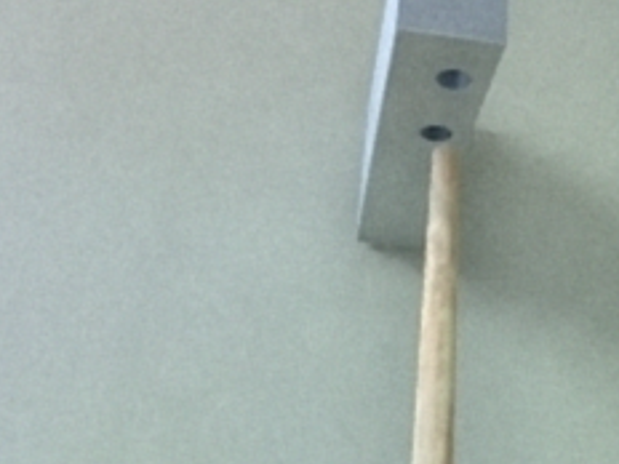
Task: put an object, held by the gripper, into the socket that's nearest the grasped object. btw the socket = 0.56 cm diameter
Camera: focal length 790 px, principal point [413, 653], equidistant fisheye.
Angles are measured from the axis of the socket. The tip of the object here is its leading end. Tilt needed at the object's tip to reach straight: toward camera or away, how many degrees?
Toward, 6°
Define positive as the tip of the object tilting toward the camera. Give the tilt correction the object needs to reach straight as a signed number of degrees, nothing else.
6
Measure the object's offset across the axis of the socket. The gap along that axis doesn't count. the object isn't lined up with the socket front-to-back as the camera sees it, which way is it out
forward, toward the camera
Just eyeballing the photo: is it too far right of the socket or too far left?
It's too far right.
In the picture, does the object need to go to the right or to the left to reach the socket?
It needs to go to the left.
